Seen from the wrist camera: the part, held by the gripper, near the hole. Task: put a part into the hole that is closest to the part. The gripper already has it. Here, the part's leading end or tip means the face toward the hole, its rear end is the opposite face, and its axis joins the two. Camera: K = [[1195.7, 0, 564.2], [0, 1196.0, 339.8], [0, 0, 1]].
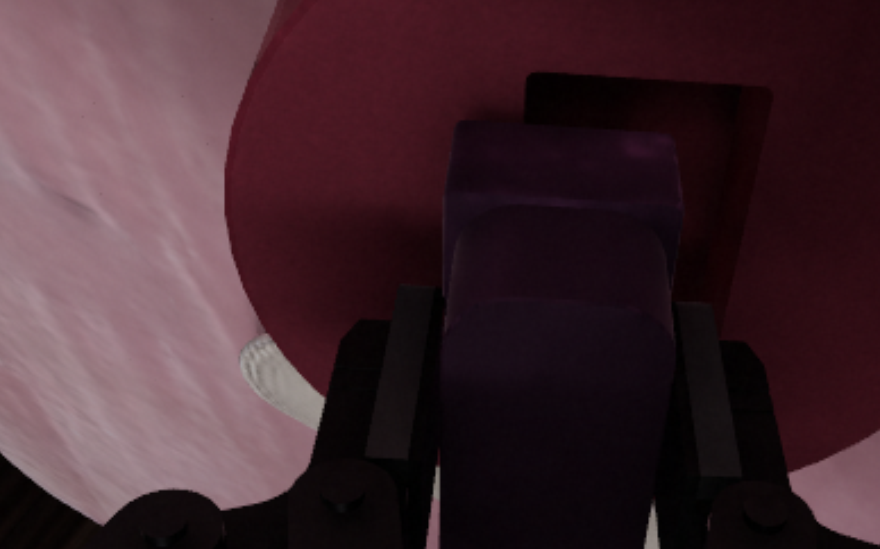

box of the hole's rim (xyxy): [509, 70, 775, 405]
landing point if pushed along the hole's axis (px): (552, 274)
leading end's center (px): (551, 304)
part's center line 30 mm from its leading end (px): (548, 435)

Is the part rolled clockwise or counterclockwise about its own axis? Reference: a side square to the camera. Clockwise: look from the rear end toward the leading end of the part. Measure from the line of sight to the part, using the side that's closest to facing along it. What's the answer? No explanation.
clockwise

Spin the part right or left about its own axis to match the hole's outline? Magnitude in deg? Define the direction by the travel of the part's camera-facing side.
0 deg

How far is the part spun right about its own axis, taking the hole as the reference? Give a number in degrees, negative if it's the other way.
0
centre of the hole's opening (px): (626, 259)
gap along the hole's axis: 7.0 mm
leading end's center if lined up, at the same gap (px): (627, 288)
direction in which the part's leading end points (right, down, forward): [0.00, -0.62, 0.78]

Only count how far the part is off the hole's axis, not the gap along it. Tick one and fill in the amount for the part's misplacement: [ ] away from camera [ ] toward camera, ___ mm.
Away from camera, 3.3 mm

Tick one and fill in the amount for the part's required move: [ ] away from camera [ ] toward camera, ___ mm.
Toward camera, 3.3 mm

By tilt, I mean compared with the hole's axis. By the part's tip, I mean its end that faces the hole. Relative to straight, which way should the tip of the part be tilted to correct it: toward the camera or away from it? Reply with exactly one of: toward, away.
toward

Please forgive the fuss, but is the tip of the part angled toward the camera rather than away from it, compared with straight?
No
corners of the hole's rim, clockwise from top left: (525, 70), (775, 87), (705, 405), (509, 394)
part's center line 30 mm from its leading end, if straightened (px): (546, 451)
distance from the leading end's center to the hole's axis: 12.4 mm
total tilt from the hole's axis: 6 deg
